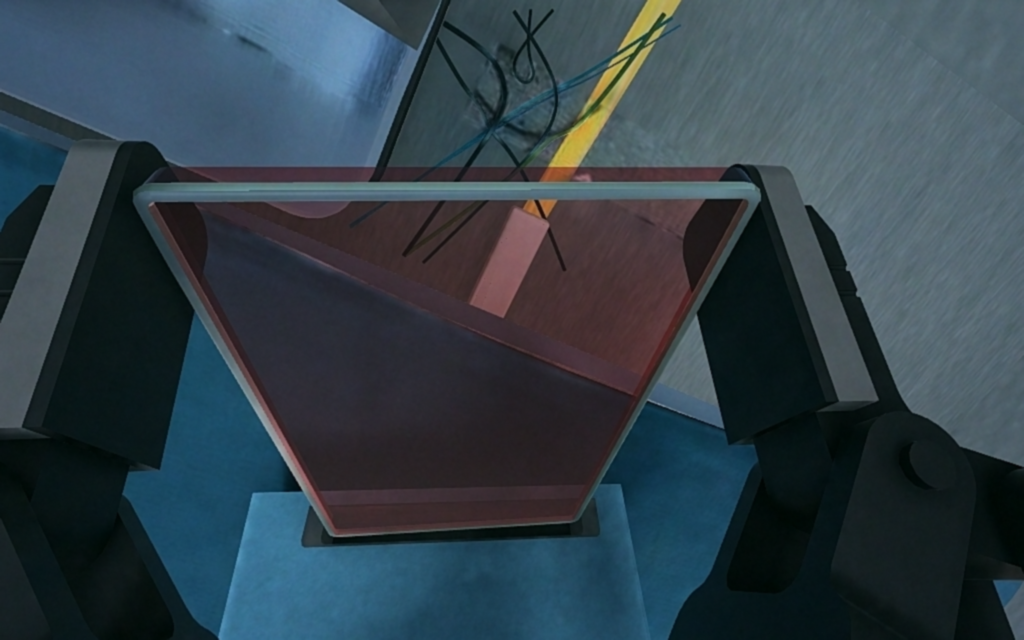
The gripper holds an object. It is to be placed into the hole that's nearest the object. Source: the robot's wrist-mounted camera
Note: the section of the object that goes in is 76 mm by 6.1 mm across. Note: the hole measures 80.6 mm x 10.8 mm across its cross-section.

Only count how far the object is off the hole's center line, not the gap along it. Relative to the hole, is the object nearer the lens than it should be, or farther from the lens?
Nearer
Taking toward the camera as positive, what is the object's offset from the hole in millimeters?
1 mm
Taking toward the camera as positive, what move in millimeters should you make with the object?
-1 mm
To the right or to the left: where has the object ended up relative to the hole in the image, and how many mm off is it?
To the right, 1 mm
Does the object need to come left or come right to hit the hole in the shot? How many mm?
Left, 1 mm
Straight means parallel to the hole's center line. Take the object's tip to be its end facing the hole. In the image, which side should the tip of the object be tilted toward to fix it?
Left
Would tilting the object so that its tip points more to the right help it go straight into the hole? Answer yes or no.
no
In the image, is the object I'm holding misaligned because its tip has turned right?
Yes
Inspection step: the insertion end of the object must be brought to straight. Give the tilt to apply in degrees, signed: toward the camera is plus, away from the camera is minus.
-4°
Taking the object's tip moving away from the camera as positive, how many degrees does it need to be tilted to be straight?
4°
